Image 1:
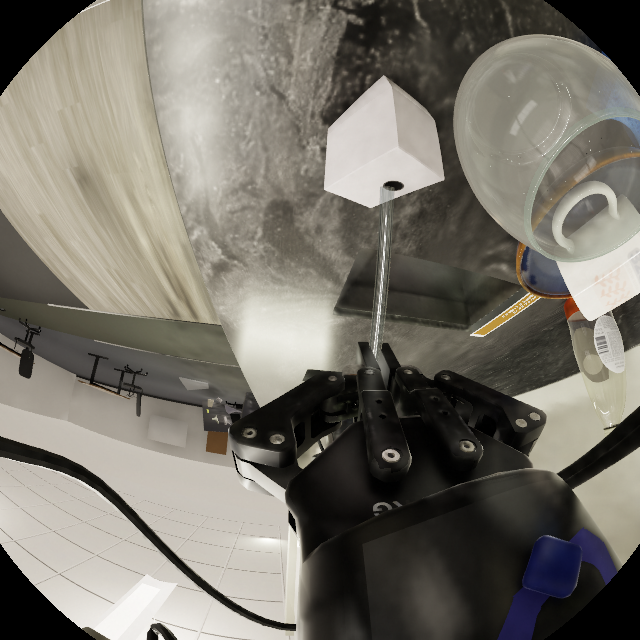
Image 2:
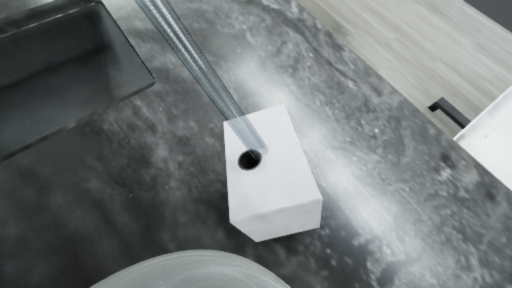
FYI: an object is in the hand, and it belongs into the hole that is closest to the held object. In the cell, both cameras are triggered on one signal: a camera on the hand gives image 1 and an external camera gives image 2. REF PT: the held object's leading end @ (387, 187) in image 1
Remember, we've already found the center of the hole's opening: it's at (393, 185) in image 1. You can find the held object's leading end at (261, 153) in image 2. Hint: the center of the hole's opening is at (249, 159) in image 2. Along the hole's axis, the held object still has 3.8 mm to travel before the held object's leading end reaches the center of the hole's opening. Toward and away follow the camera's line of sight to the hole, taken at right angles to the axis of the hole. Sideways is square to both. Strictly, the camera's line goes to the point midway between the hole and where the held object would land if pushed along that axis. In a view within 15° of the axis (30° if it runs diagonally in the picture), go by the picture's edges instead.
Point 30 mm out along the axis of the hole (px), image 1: (394, 237)
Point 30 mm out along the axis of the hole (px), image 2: (225, 112)
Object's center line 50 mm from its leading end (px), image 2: (179, 39)
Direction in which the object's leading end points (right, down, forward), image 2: [0.50, 0.71, 0.49]
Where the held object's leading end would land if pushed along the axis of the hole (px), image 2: (263, 157)
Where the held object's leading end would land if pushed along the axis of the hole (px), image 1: (387, 180)
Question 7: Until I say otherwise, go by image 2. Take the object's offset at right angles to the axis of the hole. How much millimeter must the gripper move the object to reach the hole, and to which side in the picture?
5.9 mm to the left
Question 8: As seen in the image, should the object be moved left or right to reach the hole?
Left
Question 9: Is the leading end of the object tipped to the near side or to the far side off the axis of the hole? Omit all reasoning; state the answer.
Near side
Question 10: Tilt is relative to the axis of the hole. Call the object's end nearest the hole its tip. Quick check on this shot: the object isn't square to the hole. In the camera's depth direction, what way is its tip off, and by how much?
Toward the camera, 21°
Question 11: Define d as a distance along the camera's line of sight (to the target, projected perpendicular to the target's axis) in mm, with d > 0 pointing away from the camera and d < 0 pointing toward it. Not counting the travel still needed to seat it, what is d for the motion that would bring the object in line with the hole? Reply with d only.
2.3
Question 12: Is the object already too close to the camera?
Yes
